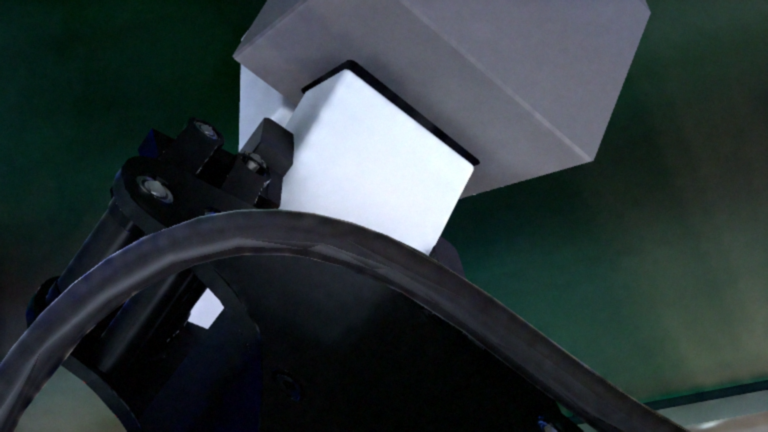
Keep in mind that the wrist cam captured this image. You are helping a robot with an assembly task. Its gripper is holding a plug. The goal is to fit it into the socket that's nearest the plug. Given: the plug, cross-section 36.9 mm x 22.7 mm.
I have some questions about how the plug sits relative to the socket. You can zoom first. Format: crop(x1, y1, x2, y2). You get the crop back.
crop(230, 0, 620, 390)
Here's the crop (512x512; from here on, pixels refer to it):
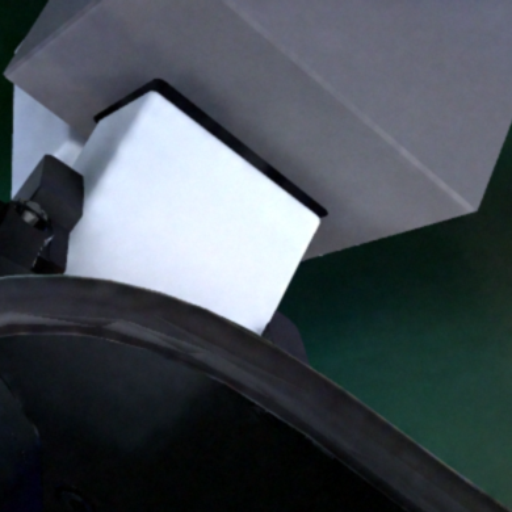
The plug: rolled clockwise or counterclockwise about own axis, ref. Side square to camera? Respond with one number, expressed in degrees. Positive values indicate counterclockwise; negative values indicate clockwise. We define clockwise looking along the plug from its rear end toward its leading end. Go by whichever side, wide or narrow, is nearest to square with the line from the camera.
-18
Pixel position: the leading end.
(210, 167)
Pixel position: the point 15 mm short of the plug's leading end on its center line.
(170, 239)
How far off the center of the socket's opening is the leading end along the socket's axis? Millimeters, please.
4.5 mm
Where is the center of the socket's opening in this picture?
(209, 165)
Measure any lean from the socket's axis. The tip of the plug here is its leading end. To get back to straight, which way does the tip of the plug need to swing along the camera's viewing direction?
Away from the camera
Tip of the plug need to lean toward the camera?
No
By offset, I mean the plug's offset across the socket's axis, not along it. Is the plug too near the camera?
Yes
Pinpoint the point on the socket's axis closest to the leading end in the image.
(198, 185)
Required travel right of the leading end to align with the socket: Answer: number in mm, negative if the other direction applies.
-0.3
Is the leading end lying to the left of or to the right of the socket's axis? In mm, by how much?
0.3 mm right
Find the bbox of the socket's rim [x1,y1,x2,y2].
[90, 75, 332, 240]
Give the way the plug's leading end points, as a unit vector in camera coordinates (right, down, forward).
[0.45, -0.83, 0.33]
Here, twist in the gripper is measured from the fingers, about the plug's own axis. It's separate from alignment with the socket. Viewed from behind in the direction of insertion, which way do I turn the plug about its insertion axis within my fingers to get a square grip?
Anticlockwise
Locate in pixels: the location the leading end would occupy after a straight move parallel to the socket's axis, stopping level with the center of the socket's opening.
(220, 146)
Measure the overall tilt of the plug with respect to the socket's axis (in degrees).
5
